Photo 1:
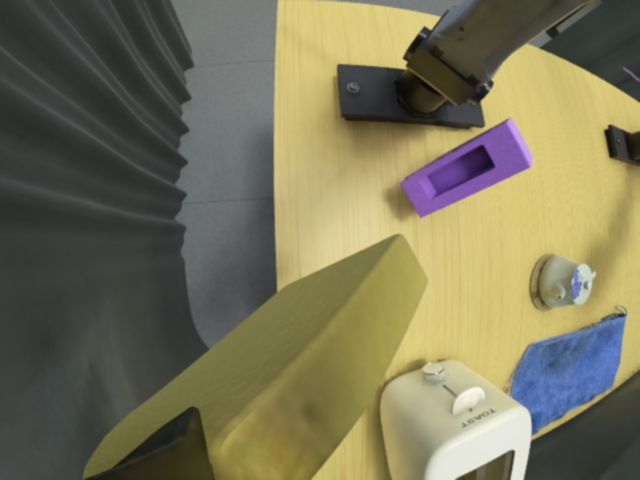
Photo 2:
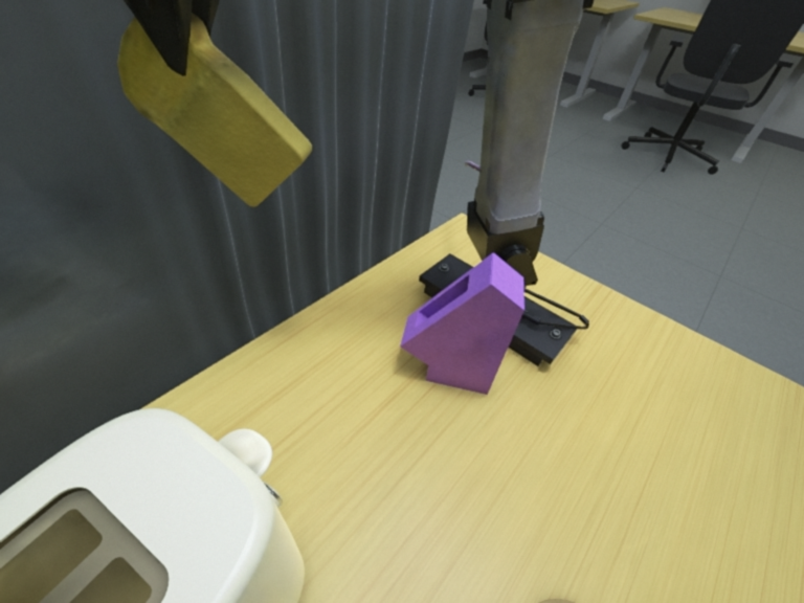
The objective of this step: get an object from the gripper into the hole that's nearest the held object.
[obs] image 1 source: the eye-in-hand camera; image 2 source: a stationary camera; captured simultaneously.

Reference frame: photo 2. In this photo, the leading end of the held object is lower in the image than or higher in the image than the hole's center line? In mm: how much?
Higher, 5 mm

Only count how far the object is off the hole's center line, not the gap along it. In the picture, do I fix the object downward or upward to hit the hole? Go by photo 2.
Fix it downward in the picture.

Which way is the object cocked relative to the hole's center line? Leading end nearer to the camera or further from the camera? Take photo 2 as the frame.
Further

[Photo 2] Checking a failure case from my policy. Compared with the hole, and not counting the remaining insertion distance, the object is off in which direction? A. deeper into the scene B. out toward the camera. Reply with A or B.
B

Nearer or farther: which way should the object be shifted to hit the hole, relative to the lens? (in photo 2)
Farther

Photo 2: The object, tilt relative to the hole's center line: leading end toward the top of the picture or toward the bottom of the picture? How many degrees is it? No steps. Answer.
Down, 8°

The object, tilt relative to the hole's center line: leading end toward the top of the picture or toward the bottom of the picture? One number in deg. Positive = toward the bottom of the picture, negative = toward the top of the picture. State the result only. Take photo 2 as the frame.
8

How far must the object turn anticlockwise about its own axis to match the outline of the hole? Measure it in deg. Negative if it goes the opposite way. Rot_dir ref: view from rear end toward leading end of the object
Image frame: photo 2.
0
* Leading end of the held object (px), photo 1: x=348, y=281
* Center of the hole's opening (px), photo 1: x=455, y=173
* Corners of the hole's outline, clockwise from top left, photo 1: x=417, y=179, x=482, y=143, x=496, y=167, x=429, y=200
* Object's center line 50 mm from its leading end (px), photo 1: x=289, y=347
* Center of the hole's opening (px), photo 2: x=440, y=302
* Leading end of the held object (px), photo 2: x=283, y=180
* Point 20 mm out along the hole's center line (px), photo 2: x=426, y=291
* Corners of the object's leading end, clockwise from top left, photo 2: x=265, y=195, x=314, y=149, x=303, y=162, x=254, y=208
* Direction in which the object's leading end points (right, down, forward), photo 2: [0.65, 0.62, 0.45]
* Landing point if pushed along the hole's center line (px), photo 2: x=445, y=299
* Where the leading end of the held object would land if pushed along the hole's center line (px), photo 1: x=461, y=171

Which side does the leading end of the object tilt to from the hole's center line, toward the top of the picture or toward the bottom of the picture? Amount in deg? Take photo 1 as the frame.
Down, 7°

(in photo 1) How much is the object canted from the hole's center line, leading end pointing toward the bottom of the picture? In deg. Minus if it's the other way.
7
